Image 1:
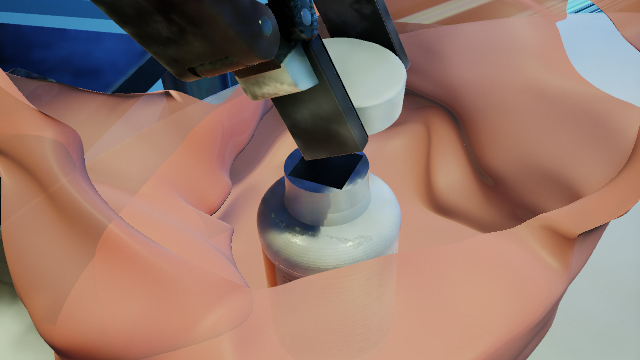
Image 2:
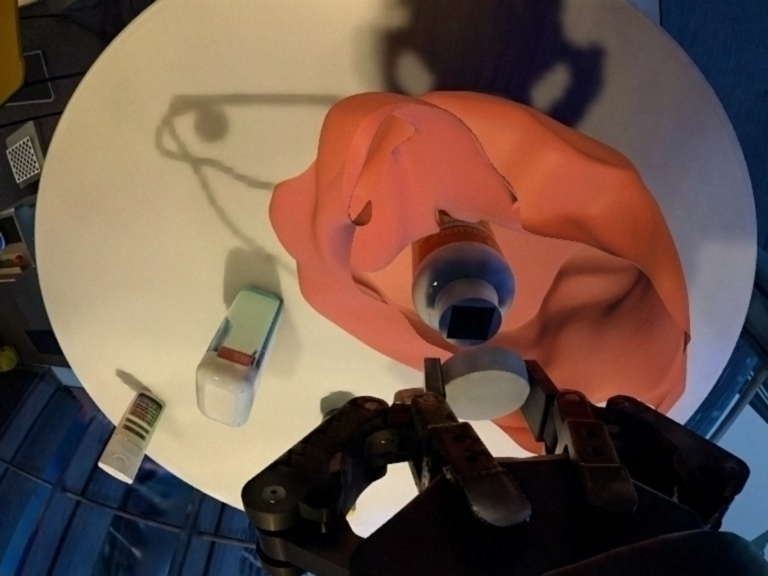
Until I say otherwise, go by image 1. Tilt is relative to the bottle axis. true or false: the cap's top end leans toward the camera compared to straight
true
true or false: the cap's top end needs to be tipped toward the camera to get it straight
false
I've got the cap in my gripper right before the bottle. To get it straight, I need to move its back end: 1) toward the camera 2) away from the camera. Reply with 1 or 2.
2
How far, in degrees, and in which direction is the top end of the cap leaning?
4° to the right
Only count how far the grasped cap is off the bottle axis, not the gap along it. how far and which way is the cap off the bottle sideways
6.5 mm right
